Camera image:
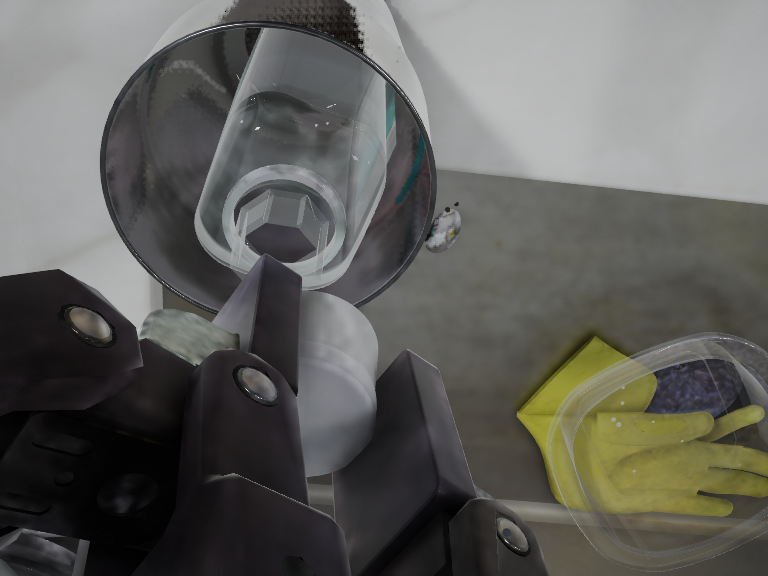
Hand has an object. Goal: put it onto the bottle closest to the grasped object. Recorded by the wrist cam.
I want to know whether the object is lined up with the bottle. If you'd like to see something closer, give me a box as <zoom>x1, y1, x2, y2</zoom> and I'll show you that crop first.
<zoom>200, 180, 480, 460</zoom>
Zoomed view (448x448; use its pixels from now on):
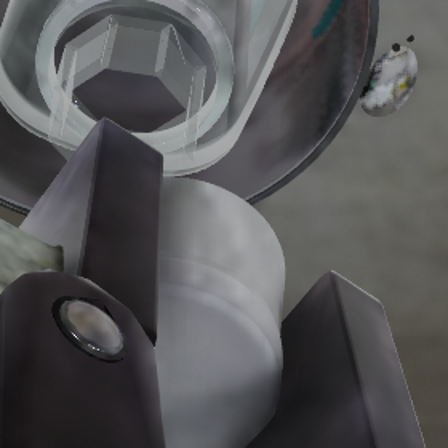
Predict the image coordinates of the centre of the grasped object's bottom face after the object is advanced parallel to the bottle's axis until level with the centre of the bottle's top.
[187, 162]
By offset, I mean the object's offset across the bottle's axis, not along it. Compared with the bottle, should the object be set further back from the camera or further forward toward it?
Further forward
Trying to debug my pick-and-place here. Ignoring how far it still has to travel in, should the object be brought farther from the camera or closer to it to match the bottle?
Closer
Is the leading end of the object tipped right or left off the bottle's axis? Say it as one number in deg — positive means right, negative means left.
+1.4
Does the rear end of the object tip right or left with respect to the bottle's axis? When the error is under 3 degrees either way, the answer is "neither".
neither
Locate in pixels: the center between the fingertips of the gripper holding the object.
[186, 274]
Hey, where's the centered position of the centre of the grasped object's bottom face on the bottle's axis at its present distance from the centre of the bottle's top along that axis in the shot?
[104, 228]
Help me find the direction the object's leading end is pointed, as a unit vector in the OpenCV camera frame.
[0.02, -0.54, 0.84]
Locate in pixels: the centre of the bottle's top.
[124, 125]
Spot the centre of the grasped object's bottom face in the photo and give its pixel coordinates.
[175, 267]
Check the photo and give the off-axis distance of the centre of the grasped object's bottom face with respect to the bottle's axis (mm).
8.7 mm
